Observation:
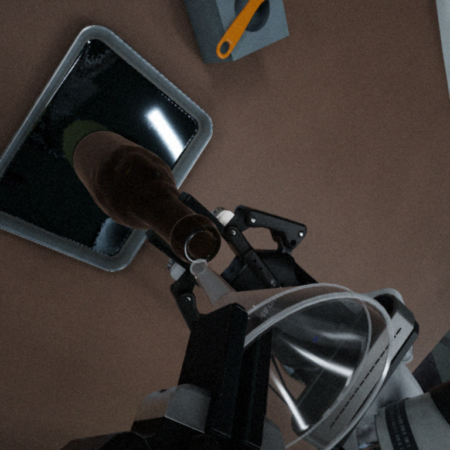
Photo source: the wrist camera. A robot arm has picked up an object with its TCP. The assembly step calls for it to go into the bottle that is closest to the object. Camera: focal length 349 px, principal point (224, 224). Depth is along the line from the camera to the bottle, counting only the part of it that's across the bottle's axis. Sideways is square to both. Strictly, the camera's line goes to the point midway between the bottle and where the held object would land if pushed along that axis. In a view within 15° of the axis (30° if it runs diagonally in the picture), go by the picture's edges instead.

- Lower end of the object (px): (198, 266)
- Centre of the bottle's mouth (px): (202, 245)
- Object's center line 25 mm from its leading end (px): (213, 286)
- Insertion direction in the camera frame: [-0.49, -0.34, 0.80]
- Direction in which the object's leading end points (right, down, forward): [-0.43, -0.38, 0.82]
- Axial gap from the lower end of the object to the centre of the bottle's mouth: 3.6 mm
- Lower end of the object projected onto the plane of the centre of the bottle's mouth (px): (196, 264)
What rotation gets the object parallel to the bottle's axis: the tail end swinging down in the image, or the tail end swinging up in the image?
Up
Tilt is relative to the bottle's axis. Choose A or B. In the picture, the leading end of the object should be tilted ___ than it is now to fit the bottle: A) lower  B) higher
A
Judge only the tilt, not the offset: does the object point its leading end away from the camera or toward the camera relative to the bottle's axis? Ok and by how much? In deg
0.8° away
